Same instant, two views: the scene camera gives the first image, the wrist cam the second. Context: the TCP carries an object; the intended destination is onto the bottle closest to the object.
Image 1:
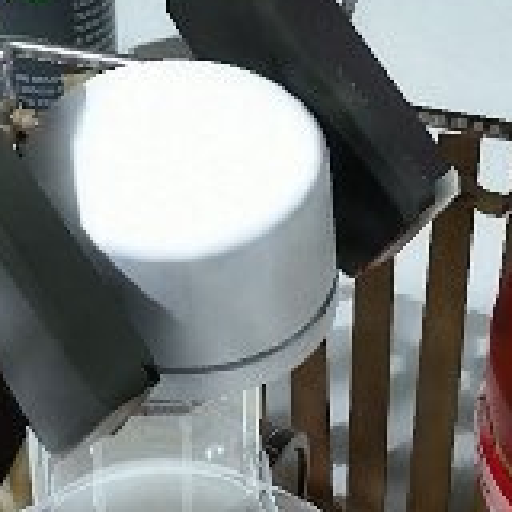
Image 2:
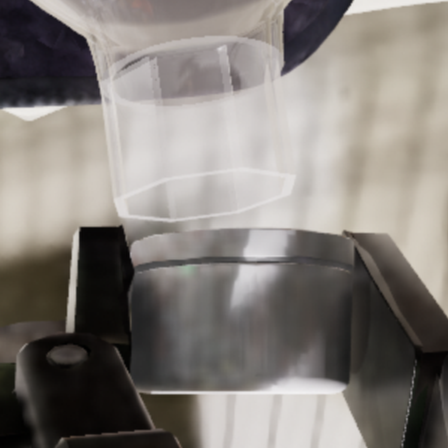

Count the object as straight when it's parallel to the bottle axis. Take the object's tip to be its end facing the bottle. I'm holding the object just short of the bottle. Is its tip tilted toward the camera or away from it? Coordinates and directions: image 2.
Toward the camera.

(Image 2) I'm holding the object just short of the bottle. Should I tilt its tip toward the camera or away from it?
Away from the camera.

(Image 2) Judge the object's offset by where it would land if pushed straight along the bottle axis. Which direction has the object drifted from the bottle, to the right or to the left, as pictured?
It has drifted to the right.

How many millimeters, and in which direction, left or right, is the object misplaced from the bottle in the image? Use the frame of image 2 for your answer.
4 mm, right

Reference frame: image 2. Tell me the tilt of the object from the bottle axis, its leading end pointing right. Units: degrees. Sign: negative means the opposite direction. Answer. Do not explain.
7

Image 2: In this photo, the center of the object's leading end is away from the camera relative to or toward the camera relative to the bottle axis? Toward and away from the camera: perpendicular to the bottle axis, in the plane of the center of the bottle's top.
away

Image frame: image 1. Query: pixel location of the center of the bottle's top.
[143, 349]

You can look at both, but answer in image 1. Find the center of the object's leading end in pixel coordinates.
[187, 292]

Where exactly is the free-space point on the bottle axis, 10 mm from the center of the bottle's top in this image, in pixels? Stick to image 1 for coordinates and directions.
[139, 273]

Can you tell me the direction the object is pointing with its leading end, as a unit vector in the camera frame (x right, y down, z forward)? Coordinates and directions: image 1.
[0.09, 0.76, 0.64]

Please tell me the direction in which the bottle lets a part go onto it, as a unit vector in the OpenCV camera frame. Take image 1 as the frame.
[0.06, 0.84, 0.54]

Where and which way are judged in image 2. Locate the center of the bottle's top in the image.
[204, 197]

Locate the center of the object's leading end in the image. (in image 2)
[240, 244]

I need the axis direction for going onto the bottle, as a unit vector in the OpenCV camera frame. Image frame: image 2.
[-0.10, -0.97, 0.23]

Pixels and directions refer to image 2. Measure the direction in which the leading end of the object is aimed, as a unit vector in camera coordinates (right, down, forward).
[0.00, -0.99, 0.14]

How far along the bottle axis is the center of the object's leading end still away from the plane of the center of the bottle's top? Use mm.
7 mm

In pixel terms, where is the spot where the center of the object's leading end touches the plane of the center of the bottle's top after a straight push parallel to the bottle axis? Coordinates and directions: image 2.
[233, 198]

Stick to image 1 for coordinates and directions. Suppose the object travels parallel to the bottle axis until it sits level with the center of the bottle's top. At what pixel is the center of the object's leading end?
[188, 342]
